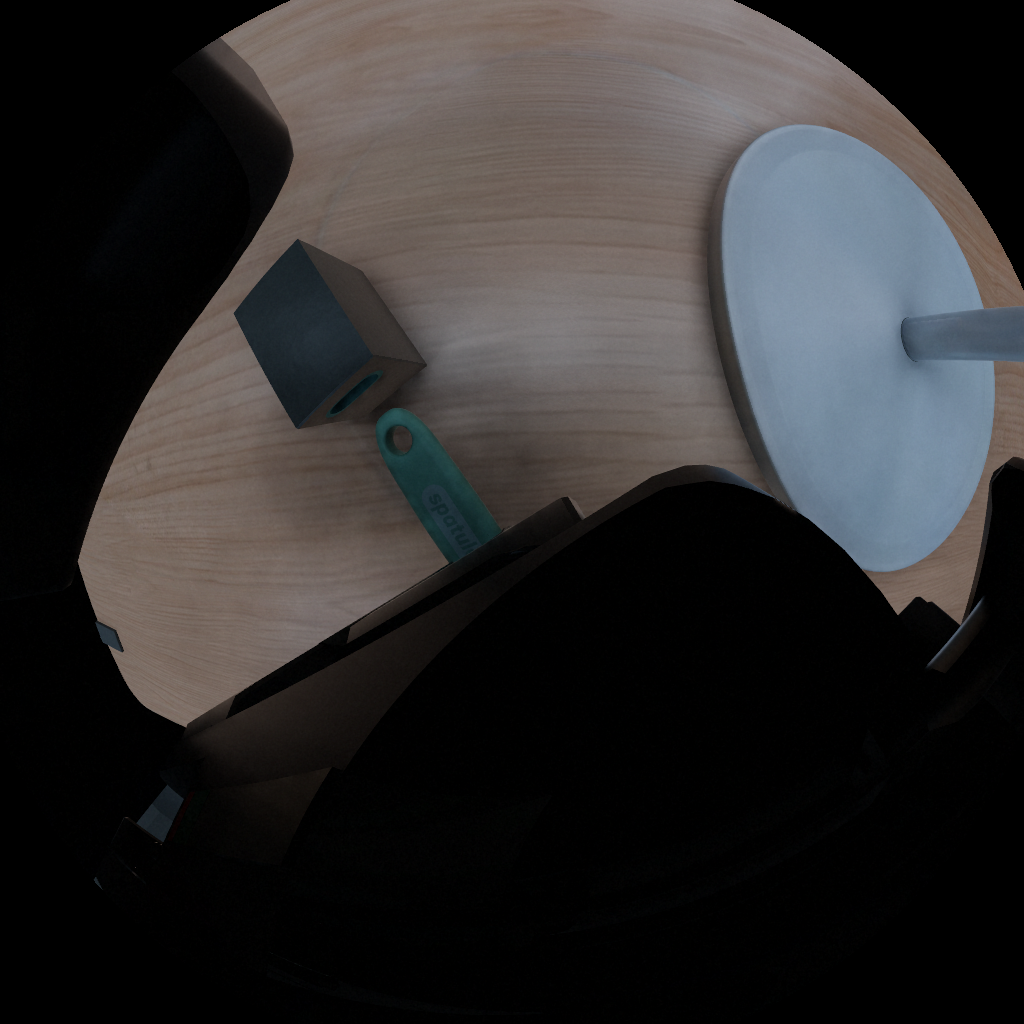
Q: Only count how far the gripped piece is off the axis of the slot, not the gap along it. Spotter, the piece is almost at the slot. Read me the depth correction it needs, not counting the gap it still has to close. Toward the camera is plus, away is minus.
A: -4.4 mm
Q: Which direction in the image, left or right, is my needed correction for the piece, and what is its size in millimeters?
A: Left, 4.4 mm
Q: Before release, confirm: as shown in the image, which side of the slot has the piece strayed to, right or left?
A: Right
